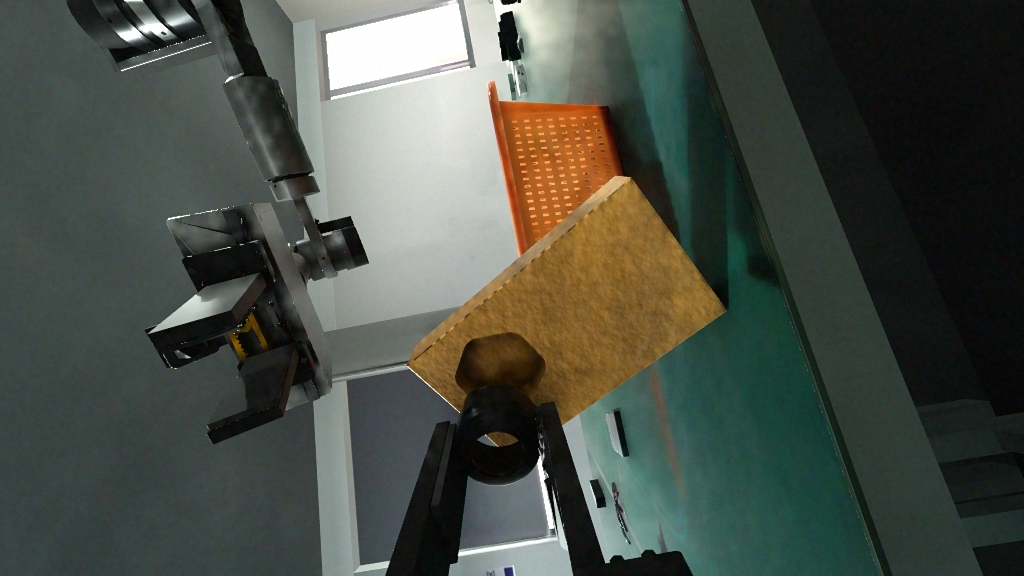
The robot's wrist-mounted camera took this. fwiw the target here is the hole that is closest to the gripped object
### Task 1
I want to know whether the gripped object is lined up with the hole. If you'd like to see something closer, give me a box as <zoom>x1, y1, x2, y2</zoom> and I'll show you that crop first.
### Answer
<zoom>390, 270, 610, 490</zoom>
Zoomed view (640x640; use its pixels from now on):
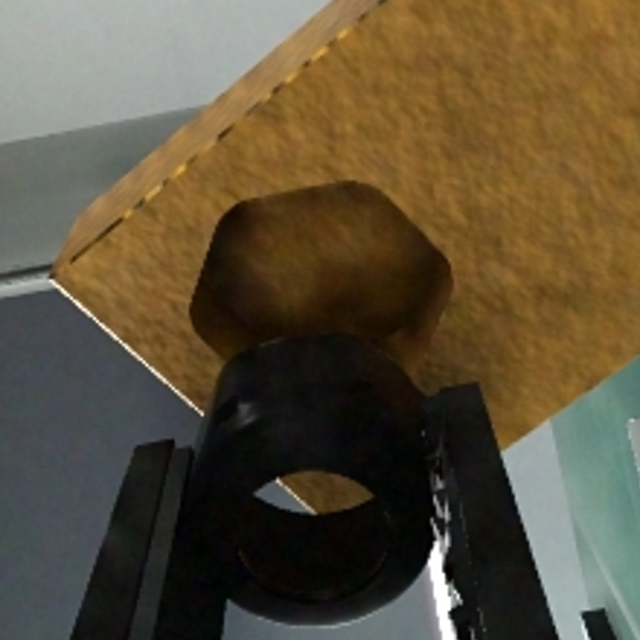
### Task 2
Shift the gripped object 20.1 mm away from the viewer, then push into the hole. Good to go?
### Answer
No. That move goes the wrong way. Tilt the gripped object's tail end 4 degrees away from the viewer, pivoting on its leading end. Shift the gripped object 20.1 mm toward the viewer. Then push it straight in.
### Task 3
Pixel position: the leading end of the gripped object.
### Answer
[316, 429]
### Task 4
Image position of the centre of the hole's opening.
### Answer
[321, 297]
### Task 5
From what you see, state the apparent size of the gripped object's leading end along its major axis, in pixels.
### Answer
223 px
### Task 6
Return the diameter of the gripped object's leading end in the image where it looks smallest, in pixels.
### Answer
193 px
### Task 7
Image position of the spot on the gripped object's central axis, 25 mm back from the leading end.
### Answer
[313, 534]
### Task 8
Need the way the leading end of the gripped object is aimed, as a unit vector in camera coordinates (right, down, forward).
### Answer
[-0.02, -0.27, 0.96]
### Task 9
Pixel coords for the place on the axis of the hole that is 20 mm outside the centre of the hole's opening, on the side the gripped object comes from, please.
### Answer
[319, 369]
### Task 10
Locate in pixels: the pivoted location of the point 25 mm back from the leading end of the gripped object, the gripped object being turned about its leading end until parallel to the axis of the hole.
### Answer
[313, 543]
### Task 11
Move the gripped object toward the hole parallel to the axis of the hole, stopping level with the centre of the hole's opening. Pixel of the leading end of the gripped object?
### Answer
[316, 394]
